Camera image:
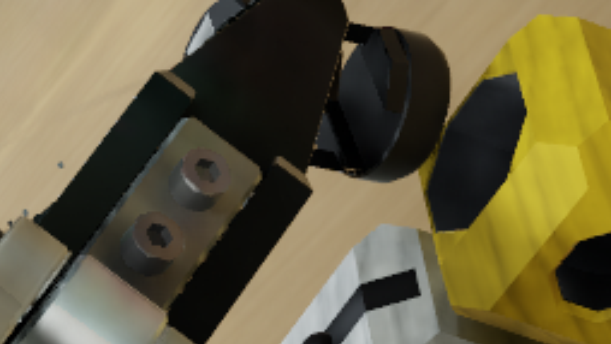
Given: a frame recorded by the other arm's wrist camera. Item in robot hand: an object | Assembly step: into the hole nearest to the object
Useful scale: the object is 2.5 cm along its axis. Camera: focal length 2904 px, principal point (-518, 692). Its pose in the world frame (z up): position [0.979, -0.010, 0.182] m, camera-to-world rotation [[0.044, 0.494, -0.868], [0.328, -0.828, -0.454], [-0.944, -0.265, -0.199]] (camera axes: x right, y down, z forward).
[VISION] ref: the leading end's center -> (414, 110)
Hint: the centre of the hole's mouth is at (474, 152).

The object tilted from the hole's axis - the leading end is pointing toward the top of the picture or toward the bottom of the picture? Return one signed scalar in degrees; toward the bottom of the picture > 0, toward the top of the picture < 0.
-7
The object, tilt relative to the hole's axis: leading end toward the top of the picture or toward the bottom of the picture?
up
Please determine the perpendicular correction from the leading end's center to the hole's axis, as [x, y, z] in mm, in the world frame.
[6.4, -0.9, 0.0]
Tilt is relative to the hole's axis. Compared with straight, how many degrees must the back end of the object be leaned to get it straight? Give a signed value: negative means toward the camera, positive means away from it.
+5°
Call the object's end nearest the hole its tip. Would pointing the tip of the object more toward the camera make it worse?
No
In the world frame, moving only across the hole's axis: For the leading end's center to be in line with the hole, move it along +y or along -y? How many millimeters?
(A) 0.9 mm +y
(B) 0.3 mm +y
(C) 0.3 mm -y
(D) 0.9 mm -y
D
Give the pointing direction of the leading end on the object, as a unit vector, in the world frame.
[-0.11, 0.11, -0.99]
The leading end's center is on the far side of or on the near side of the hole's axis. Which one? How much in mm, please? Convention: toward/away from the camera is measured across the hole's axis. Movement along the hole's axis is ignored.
far side, 6.1 mm
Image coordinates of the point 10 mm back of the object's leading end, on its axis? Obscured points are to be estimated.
(335, 96)
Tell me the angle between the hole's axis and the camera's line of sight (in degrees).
64°
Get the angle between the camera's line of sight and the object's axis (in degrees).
61°
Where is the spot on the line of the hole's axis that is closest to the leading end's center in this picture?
(429, 136)
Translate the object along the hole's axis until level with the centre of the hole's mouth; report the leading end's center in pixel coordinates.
(458, 126)
